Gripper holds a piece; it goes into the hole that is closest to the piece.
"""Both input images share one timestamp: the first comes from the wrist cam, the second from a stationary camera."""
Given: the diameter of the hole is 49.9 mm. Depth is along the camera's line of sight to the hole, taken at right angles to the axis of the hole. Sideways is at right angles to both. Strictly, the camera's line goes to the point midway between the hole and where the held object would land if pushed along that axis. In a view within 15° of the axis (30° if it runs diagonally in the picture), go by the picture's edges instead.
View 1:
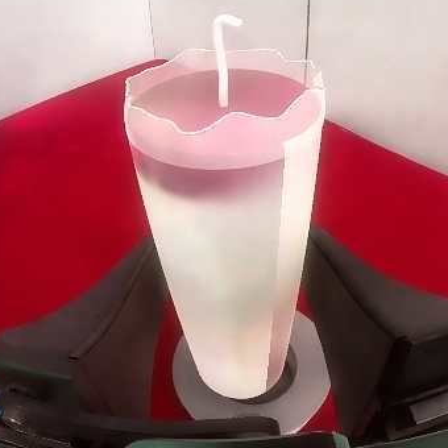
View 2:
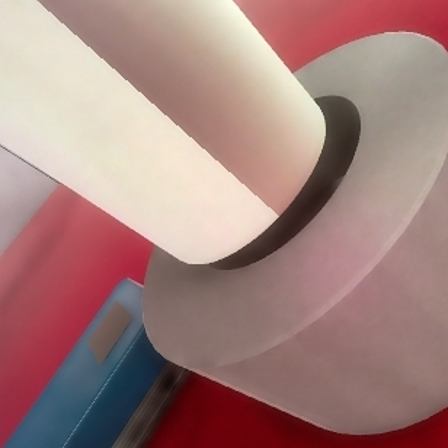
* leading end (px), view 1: [240, 360]
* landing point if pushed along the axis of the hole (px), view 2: [250, 184]
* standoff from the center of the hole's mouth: 1 mm
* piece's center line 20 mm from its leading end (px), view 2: [180, 121]
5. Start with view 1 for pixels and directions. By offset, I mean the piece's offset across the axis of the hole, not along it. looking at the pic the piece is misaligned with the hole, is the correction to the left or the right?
to the right
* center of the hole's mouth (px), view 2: [270, 177]
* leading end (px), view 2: [248, 182]
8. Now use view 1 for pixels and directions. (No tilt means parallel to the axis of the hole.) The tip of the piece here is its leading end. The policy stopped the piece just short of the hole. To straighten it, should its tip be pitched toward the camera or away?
Its tip should be pitched away from the camera.
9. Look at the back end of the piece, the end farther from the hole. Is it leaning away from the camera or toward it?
Away
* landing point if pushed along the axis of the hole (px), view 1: [240, 360]
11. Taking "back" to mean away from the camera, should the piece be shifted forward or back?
forward
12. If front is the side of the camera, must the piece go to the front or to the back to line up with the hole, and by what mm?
To the front, 2 mm.
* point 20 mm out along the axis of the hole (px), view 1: [253, 352]
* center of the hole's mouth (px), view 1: [252, 364]
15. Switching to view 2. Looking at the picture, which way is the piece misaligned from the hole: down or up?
Down
